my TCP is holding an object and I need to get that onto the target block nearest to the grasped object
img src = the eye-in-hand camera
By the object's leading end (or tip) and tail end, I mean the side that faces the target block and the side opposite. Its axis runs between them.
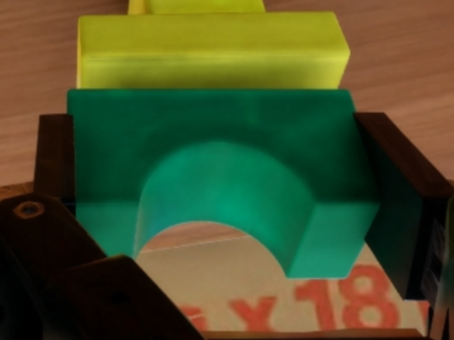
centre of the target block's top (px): (209, 99)
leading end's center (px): (200, 130)
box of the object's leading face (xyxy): [66, 86, 350, 168]
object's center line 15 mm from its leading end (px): (208, 184)
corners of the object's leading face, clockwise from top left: (66, 86), (350, 86), (318, 168), (66, 168)
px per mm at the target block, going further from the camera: 2.8
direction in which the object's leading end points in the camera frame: [-0.02, -0.73, 0.69]
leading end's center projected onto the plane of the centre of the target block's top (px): (195, 102)
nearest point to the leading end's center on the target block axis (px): (215, 126)
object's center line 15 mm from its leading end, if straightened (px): (211, 184)

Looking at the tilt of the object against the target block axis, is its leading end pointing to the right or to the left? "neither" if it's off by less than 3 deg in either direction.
neither

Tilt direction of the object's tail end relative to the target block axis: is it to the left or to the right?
left

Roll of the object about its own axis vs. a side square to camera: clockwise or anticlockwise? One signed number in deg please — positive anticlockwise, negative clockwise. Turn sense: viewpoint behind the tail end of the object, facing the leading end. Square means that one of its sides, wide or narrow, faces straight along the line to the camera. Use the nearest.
-13

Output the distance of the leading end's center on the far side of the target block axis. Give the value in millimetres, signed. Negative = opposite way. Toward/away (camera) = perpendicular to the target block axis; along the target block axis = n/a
0.3

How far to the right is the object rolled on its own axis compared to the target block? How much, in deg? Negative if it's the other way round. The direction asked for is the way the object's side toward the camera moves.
0
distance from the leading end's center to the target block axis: 3.4 mm
